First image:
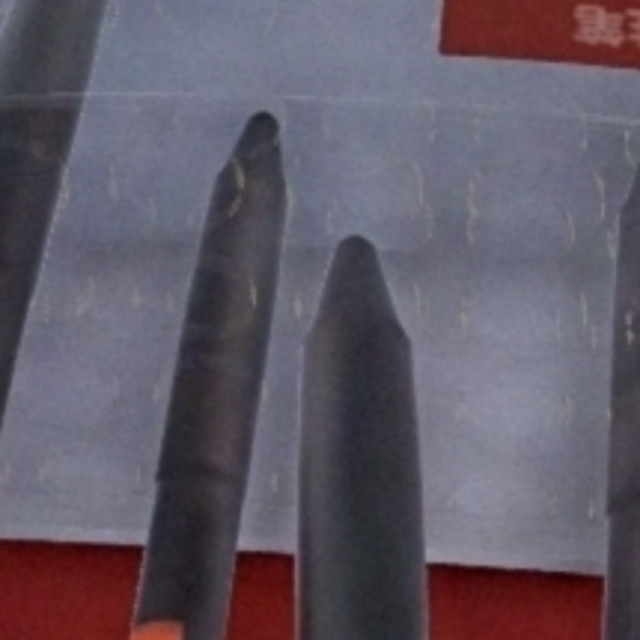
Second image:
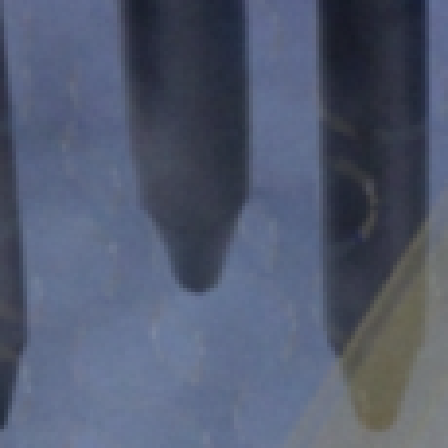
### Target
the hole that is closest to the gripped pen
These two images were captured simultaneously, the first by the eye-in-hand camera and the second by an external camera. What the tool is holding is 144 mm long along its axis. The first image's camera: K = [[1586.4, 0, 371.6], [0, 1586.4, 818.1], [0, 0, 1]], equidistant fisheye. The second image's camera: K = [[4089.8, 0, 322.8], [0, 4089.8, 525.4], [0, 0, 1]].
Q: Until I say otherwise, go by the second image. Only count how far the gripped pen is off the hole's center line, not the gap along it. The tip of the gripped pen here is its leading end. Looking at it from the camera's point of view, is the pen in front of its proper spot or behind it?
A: behind

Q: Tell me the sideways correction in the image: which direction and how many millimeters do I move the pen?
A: Right, 2.4 mm

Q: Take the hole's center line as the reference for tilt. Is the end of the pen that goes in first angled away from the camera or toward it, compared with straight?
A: away

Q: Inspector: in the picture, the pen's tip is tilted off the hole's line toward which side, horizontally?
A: Right

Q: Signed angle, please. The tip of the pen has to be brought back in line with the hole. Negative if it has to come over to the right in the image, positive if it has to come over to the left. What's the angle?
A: 3°
